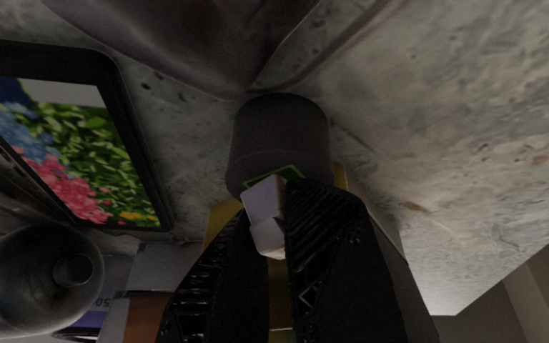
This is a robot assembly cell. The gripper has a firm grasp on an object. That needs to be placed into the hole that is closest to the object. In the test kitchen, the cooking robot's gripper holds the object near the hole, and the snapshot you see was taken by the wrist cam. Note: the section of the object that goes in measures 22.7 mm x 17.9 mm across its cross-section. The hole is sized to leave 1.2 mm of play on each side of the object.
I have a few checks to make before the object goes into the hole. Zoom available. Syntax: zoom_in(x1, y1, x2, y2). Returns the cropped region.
zoom_in(210, 170, 360, 320)
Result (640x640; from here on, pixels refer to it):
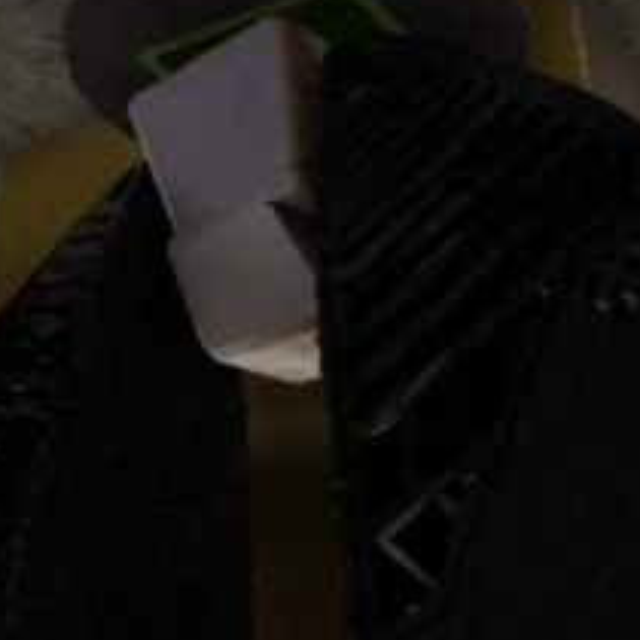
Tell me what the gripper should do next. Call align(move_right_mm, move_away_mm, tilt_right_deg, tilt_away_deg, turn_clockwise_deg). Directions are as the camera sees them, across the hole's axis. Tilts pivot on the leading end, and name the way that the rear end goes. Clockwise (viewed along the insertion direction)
align(4.2, 4.1, -7, -1, 8)
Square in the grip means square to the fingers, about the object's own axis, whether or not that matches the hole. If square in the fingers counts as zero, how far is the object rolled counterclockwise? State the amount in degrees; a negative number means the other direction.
7
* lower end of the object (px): (256, 82)
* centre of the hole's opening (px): (294, 67)
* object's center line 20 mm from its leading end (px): (272, 253)
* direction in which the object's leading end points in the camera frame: [-0.09, -0.81, 0.58]
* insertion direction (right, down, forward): [0.03, -0.81, 0.59]
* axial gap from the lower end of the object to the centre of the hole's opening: 4.8 mm
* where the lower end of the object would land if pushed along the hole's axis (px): (257, 45)
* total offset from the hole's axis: 5.8 mm
